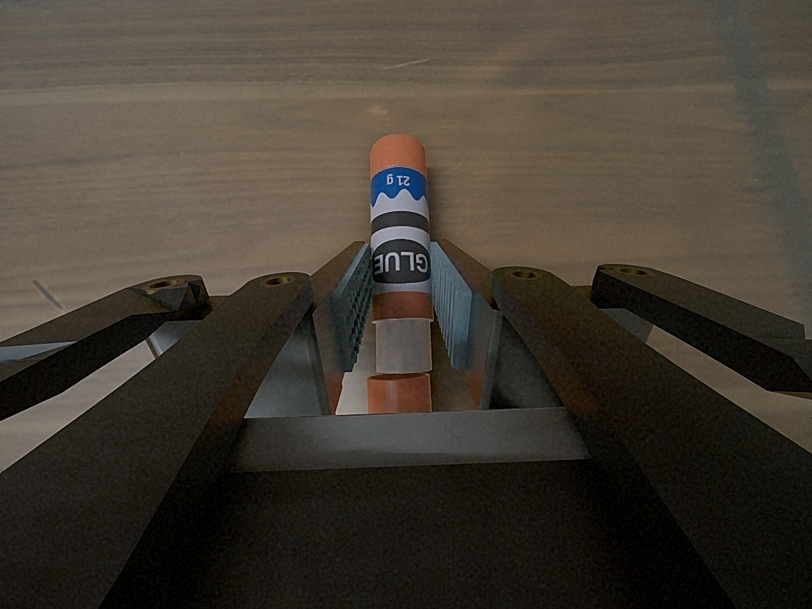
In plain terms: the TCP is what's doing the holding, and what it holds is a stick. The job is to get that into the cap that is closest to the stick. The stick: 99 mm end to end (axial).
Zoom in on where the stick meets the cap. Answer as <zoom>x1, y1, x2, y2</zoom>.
<zoom>270, 160, 550, 440</zoom>
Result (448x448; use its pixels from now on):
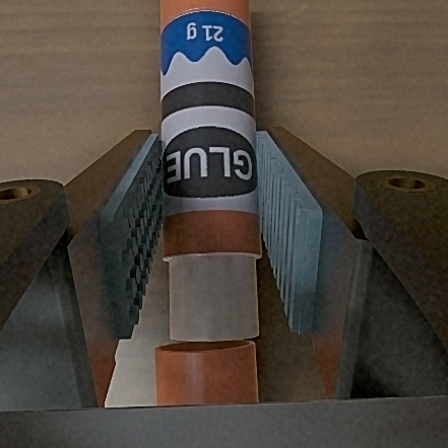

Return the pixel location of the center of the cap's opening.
[205, 345]

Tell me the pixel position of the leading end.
[214, 336]

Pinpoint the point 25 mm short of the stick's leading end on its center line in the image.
[211, 240]

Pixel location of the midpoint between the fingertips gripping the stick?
[209, 172]

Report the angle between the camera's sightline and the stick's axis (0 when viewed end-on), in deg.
84°

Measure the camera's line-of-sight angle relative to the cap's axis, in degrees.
84°

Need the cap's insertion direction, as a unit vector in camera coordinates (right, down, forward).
[0.05, 0.98, -0.17]

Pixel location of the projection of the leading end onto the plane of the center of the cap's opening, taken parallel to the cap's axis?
[215, 345]

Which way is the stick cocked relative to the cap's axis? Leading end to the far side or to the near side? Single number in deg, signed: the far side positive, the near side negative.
+1

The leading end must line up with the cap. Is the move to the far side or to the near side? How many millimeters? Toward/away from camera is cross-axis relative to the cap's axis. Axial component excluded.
Unclear from this view: somewhere between 7 mm to the near side and 3 mm to the far side. A closer look or another angle would help.

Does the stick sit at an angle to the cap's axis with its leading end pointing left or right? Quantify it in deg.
left, 1°

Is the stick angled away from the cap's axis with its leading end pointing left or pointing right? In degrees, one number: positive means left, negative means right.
+1

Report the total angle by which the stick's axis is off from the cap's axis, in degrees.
2°
